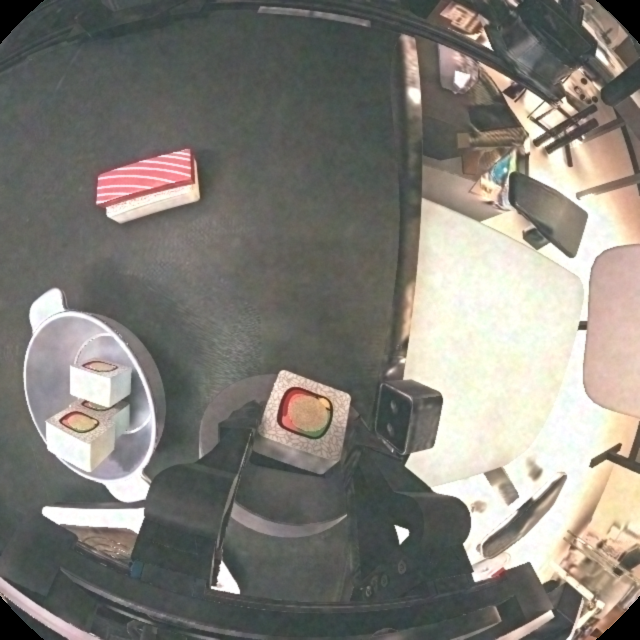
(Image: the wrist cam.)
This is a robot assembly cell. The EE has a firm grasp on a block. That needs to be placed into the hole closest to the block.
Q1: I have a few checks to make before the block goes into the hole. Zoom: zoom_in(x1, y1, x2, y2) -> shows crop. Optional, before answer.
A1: zoom_in(200, 380, 360, 540)
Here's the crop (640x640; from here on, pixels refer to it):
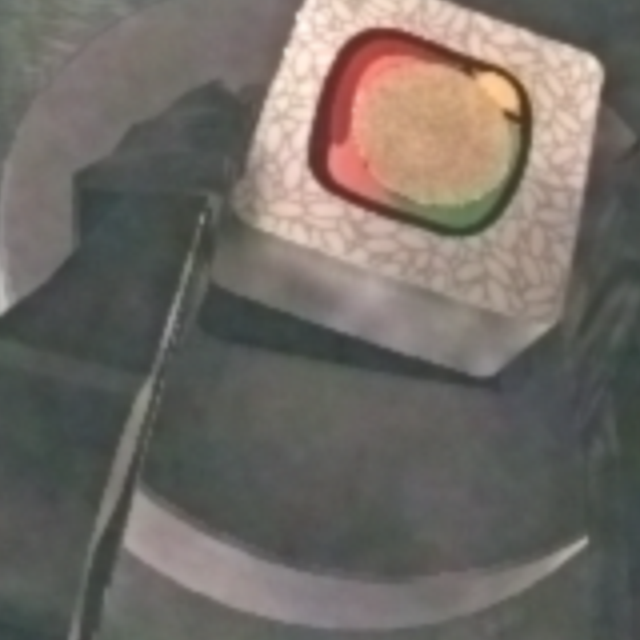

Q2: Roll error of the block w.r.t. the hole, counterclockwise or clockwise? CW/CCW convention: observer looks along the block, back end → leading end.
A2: Clockwise

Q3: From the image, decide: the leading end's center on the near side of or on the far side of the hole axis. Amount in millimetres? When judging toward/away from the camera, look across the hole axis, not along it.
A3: Far side, 0.3 mm

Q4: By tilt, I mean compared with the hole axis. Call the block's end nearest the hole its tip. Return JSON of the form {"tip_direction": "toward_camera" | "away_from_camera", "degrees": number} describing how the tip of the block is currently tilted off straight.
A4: {"tip_direction": "away_from_camera", "degrees": 11}

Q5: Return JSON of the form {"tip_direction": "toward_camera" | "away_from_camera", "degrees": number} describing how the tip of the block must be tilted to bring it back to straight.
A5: {"tip_direction": "toward_camera", "degrees": 11}

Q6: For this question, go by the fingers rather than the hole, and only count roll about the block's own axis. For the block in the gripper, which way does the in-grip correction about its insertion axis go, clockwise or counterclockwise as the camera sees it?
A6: counterclockwise

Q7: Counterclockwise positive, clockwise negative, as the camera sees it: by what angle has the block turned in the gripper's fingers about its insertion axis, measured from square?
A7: -8°
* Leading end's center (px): (387, 207)
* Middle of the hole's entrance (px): (374, 231)
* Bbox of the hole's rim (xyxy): [188, 79, 532, 395]
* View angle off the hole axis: 37 degrees
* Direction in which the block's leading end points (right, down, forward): [-0.30, 0.70, 0.65]
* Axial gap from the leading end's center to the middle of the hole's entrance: 5.6 mm
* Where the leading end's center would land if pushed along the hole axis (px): (376, 231)
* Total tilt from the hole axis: 11 degrees
